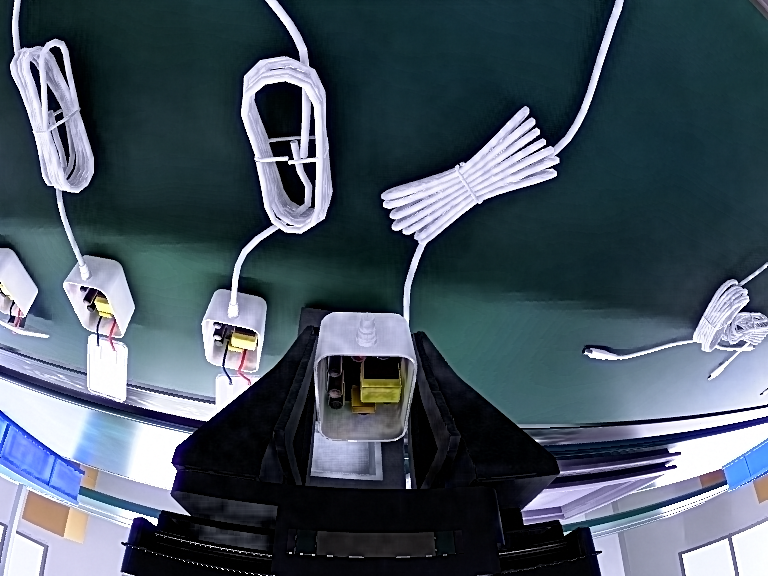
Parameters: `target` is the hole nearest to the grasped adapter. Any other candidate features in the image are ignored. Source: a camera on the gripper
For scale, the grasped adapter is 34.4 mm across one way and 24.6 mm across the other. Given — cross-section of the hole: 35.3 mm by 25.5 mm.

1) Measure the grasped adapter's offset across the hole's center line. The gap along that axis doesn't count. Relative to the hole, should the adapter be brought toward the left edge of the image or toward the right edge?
It should be brought toward the left edge.
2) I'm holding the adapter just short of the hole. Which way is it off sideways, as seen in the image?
Right.
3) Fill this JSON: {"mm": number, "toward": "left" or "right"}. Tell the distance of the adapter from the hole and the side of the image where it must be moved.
{"mm": 4.2, "toward": "left"}
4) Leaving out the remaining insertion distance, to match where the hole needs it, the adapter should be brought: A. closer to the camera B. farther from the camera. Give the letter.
A
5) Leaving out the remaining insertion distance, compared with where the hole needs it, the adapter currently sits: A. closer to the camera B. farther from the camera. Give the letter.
B
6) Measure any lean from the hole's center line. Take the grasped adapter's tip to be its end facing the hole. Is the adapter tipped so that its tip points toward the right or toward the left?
Its tip points toward the right.
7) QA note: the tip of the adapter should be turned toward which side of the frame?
Left
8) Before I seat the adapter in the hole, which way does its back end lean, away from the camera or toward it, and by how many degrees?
Away from the camera, by 10.6 degrees.
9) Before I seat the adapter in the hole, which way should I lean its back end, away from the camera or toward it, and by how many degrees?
Toward the camera, by 10.6 degrees.
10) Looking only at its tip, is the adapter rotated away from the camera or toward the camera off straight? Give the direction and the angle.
Toward the camera, 10.6°
